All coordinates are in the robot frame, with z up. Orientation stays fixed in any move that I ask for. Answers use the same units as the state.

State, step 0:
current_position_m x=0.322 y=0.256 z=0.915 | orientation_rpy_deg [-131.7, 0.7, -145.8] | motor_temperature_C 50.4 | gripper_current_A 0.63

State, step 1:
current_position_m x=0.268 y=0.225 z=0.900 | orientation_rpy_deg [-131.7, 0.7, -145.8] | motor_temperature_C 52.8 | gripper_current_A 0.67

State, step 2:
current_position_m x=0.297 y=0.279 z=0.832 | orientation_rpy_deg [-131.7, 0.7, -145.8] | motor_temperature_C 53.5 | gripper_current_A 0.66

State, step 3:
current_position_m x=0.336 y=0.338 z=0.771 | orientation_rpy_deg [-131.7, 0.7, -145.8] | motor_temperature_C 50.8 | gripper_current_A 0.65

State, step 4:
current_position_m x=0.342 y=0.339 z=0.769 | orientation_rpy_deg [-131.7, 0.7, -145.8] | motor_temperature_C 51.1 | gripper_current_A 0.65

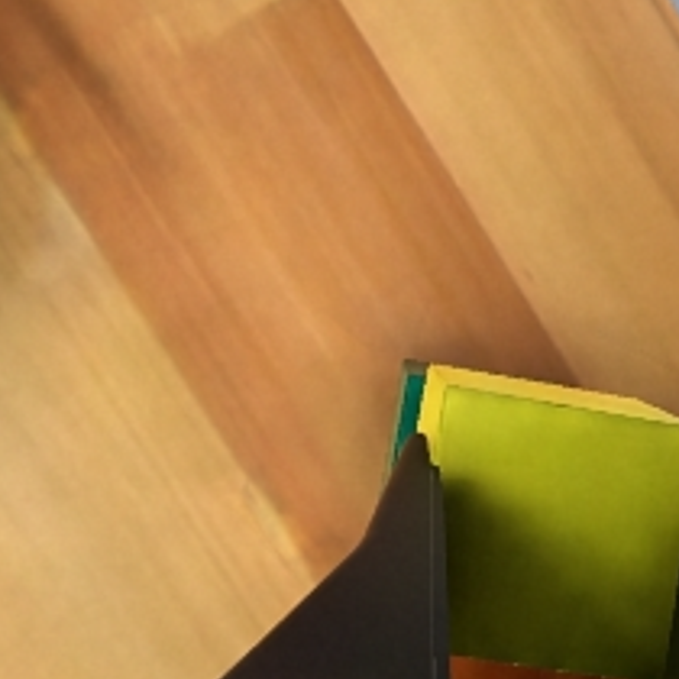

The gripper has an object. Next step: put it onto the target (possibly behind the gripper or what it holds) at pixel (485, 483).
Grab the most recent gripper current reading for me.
0.65 A
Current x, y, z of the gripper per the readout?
x=0.342 y=0.339 z=0.769
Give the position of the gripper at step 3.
x=0.336 y=0.338 z=0.771
